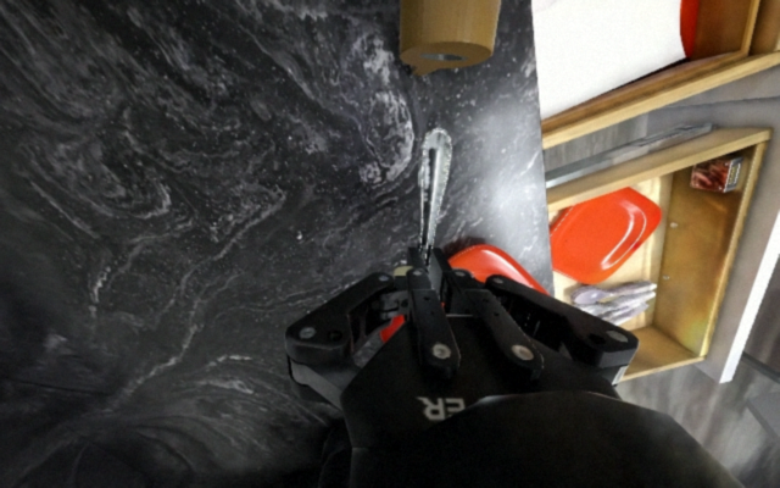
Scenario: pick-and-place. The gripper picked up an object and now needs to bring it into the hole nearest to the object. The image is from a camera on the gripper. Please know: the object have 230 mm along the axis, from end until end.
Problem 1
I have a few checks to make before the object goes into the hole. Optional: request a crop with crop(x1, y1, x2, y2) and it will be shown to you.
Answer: crop(270, 10, 560, 300)
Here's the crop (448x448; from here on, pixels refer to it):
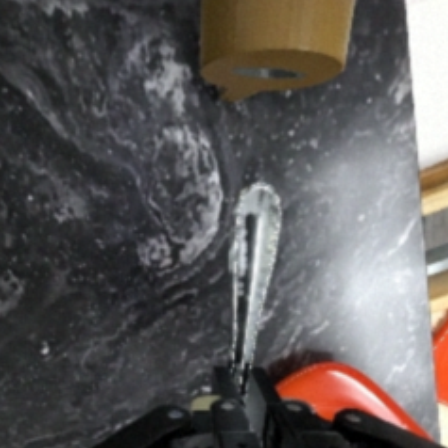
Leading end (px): [260, 181]
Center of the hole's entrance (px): [269, 73]
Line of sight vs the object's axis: 84.8 degrees
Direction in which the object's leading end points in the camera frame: [0.04, -0.93, -0.36]
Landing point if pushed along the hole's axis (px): [270, 75]
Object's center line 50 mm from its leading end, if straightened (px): [249, 310]
